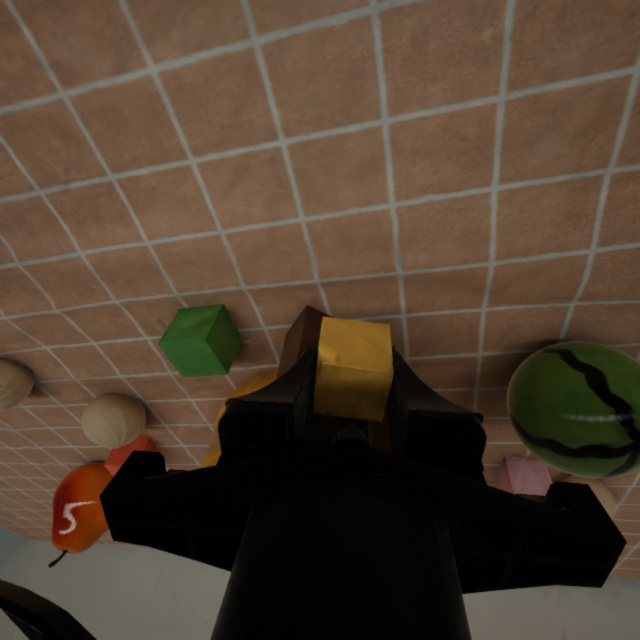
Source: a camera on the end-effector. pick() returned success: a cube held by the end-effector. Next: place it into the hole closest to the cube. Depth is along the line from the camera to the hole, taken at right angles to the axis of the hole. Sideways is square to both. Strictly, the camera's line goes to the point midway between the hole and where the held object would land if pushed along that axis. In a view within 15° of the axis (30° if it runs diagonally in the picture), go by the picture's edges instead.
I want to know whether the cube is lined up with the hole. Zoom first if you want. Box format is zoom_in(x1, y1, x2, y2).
zoom_in(260, 320, 420, 480)
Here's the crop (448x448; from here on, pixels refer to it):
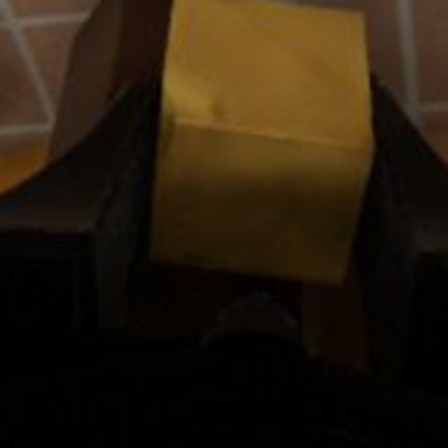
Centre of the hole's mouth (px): [222, 223]
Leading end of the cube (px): [247, 200]
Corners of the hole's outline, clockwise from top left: [150, 114], [301, 179], [301, 341], [127, 275]
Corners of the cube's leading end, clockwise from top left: [166, 125], [334, 144], [342, 287], [148, 265]
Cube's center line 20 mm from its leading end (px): [260, 124]
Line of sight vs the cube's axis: 42°
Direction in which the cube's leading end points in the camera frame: [-0.07, 0.79, 0.61]
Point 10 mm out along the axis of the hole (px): [250, 197]
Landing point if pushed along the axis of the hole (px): [222, 224]
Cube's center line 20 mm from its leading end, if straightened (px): [308, 145]
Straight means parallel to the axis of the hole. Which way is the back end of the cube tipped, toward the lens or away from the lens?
Toward the lens
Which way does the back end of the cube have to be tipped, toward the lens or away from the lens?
Away from the lens
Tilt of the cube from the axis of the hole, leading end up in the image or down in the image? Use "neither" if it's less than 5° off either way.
Down
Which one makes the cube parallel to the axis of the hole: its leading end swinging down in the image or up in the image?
Up
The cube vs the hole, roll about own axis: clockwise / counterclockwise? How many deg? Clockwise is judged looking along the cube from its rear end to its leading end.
1° clockwise
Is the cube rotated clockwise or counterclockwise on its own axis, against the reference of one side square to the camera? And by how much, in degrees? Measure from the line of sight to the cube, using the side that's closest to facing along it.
6° counterclockwise
